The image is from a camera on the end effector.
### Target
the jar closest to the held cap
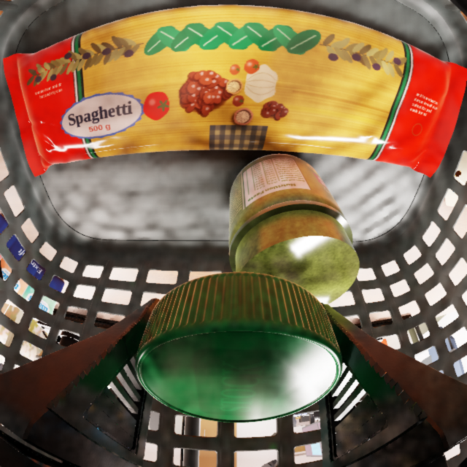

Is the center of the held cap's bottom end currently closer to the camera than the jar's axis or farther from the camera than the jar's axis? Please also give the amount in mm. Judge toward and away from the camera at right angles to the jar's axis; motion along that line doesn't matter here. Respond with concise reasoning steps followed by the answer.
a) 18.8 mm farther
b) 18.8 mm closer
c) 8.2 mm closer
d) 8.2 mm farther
Leading end at [238, 345], jar at [299, 284]
Gap along the axis ≈ 29.9 mm
Pushed straight on, it lands at [238, 282]
Its miss has a component of 10.6 px closer to the camera
Scale that way ≈ 1.29 px/mm
Offset = 10.6 / 1.29 = 8.2 mm
=> c

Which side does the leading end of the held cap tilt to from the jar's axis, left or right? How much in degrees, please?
2° left

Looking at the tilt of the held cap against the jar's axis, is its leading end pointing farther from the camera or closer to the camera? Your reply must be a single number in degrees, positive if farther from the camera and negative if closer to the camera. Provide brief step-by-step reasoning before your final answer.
If it were straight, the held cap would be seen about 69° from end-on
It's seen about 53° from end-on
Its rear end leans 69 - 53 = 16° closer to the camera, so its leading end points farther from the camera
=> 16

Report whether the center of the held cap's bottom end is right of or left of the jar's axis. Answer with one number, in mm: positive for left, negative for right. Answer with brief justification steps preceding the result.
Leading end at [238, 345], jar at [299, 284]
Gap along the axis ≈ 29.9 mm
Pushed straight on, it lands at [238, 282]
Its miss has a component of 61.4 px left
Scale that way ≈ 2.21 px/mm
Offset = 61.4 / 2.21 = 27.8 mm
=> 27.8
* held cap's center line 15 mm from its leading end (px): [238, 379]
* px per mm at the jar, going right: 2.1
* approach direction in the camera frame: [0.00, -0.65, 0.76]
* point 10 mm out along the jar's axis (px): [303, 302]
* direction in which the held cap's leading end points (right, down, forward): [0.02, -0.42, 0.91]
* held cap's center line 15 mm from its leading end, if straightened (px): [239, 383]
